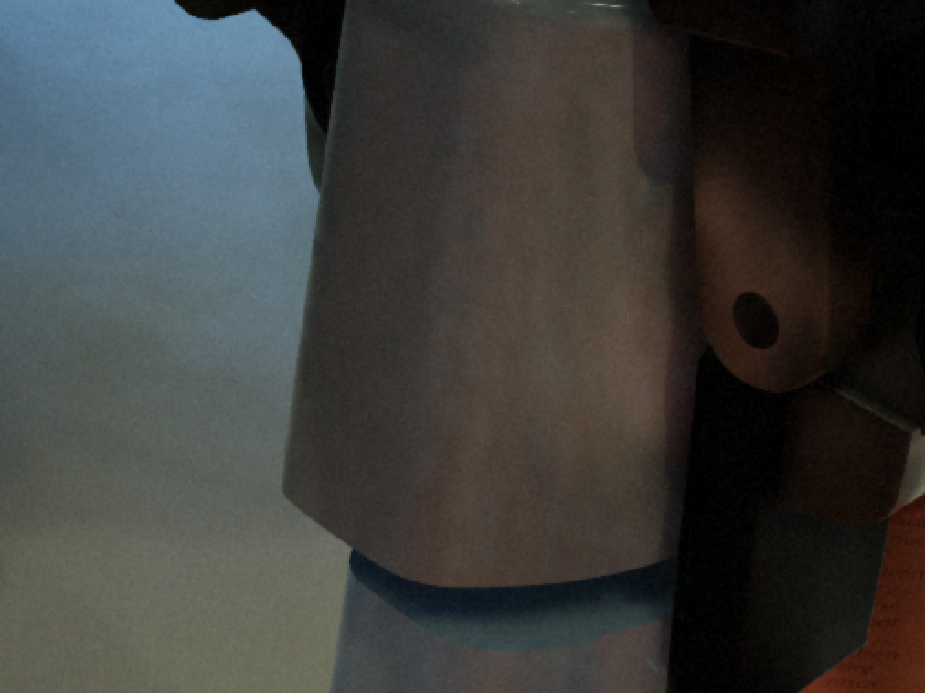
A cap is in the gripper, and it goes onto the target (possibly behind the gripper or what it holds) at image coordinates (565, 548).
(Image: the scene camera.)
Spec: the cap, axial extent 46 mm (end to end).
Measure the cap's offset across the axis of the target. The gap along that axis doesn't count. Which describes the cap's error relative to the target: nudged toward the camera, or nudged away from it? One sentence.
It's nudged away from the camera.
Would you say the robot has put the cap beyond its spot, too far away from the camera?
Yes
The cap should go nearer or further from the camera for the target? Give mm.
Nearer, 0.8 mm.
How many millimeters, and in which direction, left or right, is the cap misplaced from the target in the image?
3.5 mm, left
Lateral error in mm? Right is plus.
-3.5 mm
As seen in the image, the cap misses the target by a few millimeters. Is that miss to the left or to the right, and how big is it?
To the left, 3.5 mm
